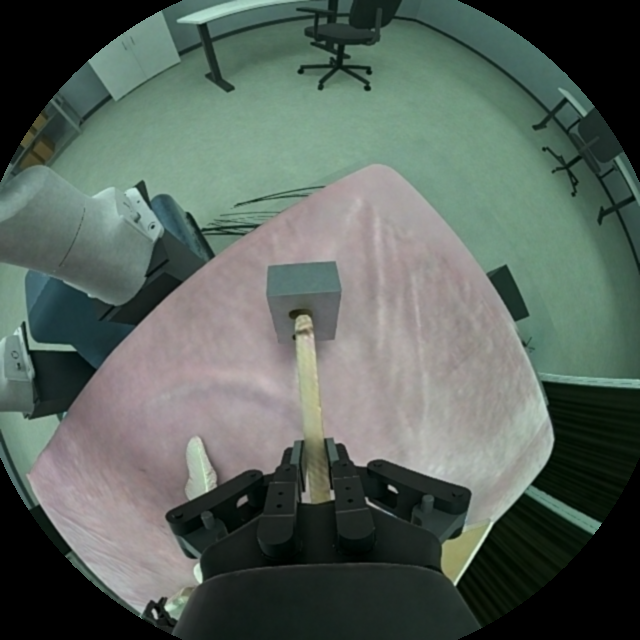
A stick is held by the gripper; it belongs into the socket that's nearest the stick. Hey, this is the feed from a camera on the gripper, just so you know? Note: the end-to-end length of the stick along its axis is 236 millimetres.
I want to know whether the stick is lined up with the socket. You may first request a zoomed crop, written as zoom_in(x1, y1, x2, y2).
zoom_in(260, 290, 360, 390)
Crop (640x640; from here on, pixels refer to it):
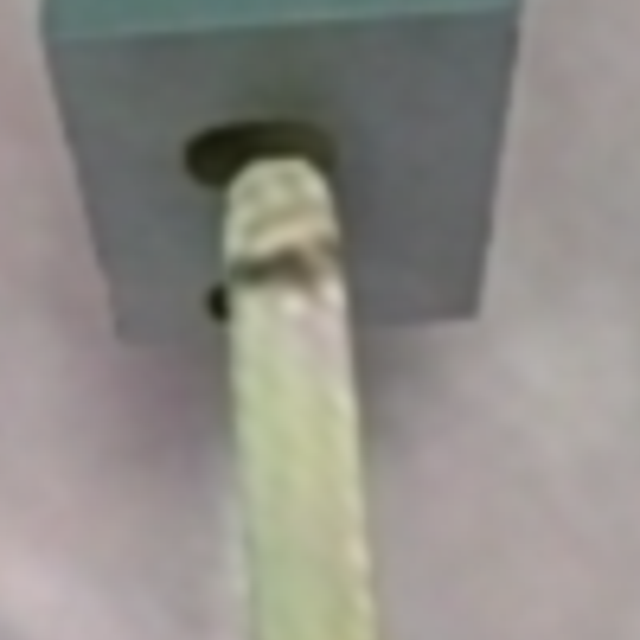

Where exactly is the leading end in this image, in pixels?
(276, 169)

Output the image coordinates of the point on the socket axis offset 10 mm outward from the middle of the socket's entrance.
(262, 220)

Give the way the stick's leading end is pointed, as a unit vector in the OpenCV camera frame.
[-0.10, -0.92, 0.38]

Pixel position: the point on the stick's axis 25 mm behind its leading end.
(291, 355)

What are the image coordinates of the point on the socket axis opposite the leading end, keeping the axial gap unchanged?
(259, 171)

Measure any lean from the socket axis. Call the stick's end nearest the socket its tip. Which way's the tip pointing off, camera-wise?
Toward the camera.

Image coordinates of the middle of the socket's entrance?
(258, 155)

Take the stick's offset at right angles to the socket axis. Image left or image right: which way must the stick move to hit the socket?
Image left

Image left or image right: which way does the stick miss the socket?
Image right
